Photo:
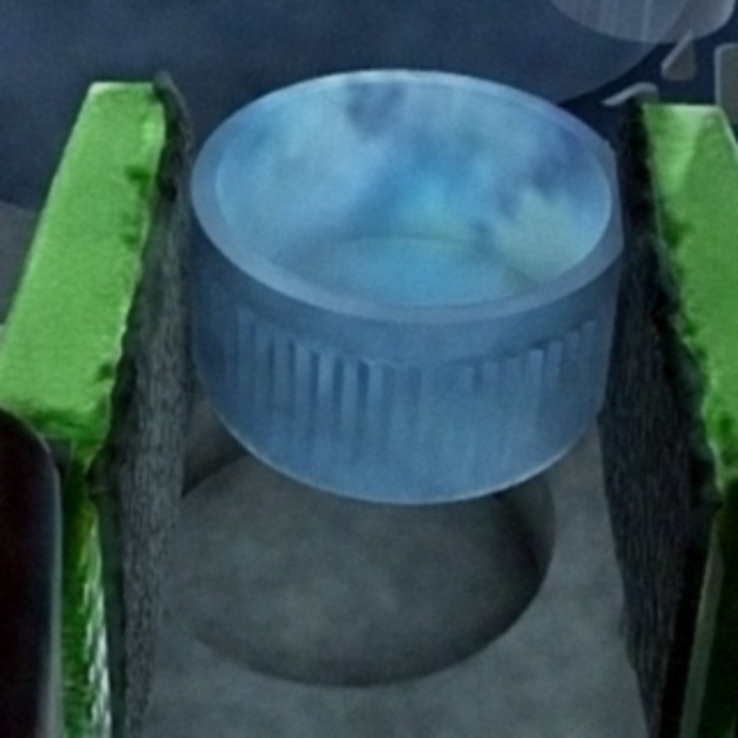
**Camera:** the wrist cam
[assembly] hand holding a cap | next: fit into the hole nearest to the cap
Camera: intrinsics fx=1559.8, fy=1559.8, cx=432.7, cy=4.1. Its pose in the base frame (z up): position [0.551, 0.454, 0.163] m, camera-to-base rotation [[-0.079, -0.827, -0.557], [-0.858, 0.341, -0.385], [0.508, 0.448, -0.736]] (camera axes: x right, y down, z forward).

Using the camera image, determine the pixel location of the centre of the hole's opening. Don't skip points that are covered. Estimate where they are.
(346, 504)
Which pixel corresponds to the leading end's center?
(402, 365)
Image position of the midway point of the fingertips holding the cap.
(406, 221)
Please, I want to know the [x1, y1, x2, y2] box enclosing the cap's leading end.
[199, 243, 601, 517]
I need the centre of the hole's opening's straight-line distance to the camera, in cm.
13.7 cm
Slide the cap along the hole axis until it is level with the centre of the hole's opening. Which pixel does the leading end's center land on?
(386, 566)
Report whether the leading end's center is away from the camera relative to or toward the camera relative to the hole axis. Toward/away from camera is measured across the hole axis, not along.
Toward
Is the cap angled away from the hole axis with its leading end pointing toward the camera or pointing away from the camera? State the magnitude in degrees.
Toward, 1 degree
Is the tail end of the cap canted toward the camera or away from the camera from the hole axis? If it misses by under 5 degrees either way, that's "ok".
ok
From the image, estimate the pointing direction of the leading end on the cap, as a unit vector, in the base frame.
[-0.98, 0.18, 0.02]
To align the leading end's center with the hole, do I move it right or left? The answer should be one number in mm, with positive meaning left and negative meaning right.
3.6
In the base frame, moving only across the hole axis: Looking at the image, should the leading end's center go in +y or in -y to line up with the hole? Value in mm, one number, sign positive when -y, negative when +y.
0.1
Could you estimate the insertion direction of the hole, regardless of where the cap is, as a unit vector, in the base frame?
[-0.99, 0.17, 0.00]
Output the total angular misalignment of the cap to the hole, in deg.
1 degree
